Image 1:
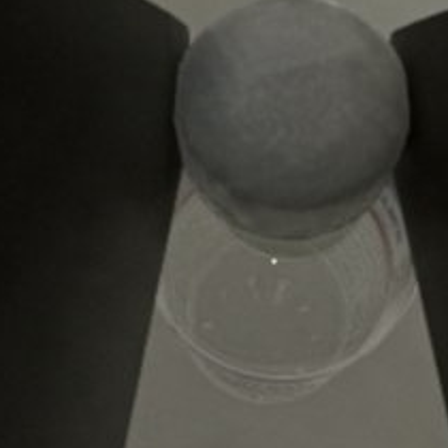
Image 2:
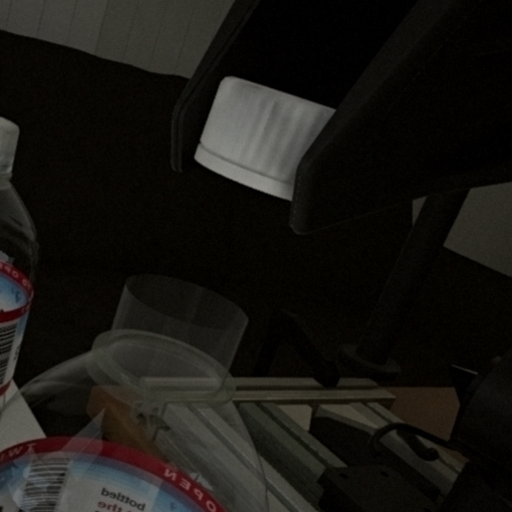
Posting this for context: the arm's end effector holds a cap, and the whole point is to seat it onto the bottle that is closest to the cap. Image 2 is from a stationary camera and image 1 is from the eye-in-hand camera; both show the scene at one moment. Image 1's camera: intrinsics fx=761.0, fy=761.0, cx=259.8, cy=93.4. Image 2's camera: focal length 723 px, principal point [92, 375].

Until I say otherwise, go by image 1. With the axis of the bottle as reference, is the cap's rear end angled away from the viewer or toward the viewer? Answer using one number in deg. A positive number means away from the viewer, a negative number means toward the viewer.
-0.9
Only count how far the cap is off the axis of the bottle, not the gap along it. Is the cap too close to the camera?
Yes.
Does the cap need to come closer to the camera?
No.
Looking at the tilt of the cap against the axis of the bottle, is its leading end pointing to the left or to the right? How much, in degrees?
Right, 0.5 deg
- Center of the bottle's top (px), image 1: [291, 175]
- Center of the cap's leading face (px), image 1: [287, 137]
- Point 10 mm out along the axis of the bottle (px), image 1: [294, 156]
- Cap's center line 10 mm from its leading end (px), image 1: [290, 108]
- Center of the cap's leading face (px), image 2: [269, 181]
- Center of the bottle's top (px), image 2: [165, 362]
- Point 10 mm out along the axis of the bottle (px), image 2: [181, 317]
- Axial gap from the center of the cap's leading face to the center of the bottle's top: 38.3 mm
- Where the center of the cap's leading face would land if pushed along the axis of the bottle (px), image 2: [199, 365]
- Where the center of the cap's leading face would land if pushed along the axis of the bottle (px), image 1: [276, 215]
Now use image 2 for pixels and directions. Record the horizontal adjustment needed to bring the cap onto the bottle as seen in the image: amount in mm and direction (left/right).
6.6 mm left
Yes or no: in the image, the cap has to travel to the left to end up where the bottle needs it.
Yes
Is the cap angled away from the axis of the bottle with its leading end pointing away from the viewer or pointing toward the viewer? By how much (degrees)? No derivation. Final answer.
Toward, 0.2 deg
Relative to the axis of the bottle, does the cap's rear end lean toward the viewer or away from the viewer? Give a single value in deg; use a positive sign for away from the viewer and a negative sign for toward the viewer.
0.2
